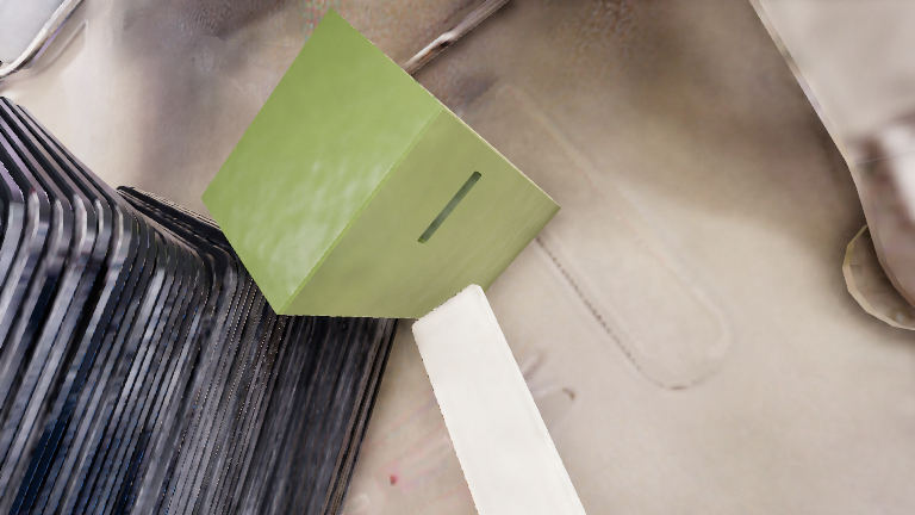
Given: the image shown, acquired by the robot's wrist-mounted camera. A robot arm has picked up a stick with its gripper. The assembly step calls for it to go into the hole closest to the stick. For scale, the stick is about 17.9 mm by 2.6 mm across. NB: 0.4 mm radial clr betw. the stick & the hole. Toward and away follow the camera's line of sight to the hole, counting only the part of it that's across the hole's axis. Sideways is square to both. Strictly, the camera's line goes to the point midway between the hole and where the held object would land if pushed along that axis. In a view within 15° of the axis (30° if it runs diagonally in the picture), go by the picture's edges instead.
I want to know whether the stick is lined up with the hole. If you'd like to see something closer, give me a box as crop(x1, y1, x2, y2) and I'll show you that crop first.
crop(220, 45, 690, 515)
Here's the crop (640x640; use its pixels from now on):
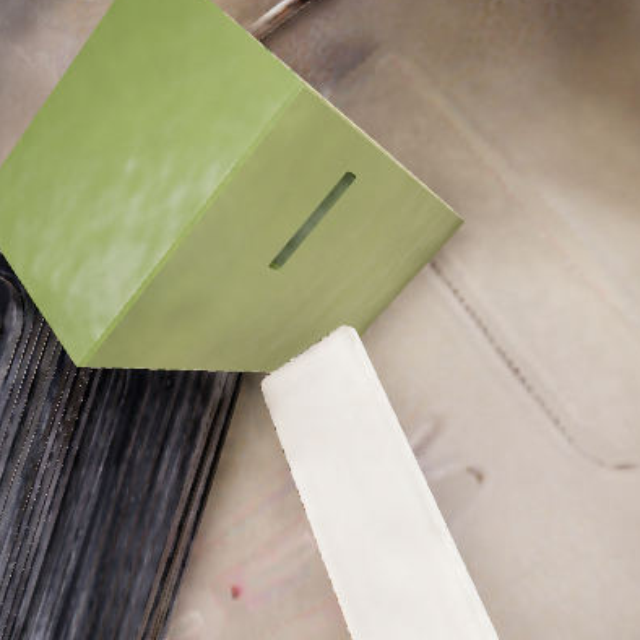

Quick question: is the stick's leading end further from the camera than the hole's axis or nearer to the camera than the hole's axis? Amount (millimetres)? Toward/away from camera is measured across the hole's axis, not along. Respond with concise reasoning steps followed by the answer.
Leading end at (304,353), hole at (312,222)
Gap along the axis ≈ 10.9 mm
Pushed straight in, it lands at (263,305)
Its miss has a component of 28.2 px further from the camera
Scale that way ≈ 3.05 px/mm
Offset = 28.2 / 3.05 = 9.2 mm
Final answer: further, 9.2 mm

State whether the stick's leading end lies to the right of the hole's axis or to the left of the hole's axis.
left

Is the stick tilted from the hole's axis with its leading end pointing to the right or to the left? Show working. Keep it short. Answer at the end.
Leading end at (304,353)
30 mm back along its center line: (383,546)
If it were straight, that would be at (440,510)
The difference has a component of 64.4 px to the left
At about 7.5 px/mm, that's 64.4 / 7.5 = 8.6 mm
Its rear end leans asin(8.6 / 30) = 17° that way, so its leading end points to the right
Final answer: right
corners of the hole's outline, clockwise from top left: (348,170), (357,176), (278,270), (267,267)
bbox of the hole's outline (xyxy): [267, 170, 357, 270]
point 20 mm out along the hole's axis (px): (402,313)
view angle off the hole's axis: 61°
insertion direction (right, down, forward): [-0.62, -0.66, 0.41]
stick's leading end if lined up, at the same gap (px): (359,270)
